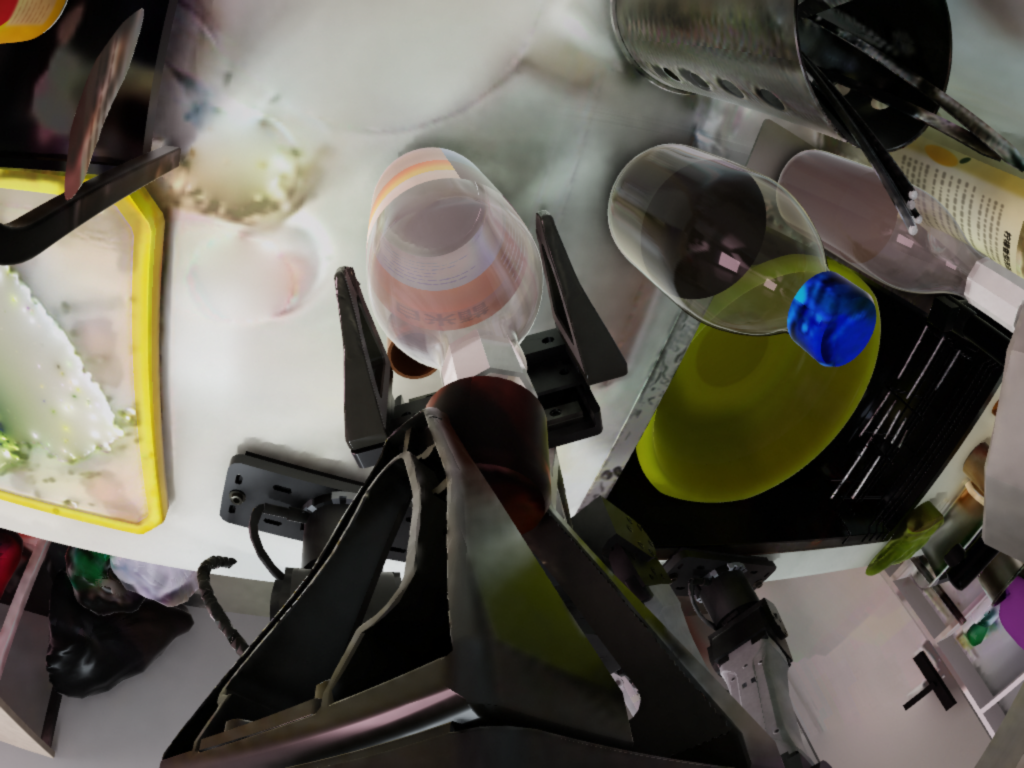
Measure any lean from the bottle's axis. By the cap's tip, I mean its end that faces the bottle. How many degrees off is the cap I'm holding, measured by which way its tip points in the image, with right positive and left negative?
13°

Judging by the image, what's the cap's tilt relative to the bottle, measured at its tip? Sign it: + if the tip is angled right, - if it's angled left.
13°

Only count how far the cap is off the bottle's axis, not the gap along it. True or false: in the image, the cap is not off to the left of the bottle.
False

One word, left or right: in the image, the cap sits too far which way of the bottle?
left

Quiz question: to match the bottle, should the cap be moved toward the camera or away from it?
Away from it
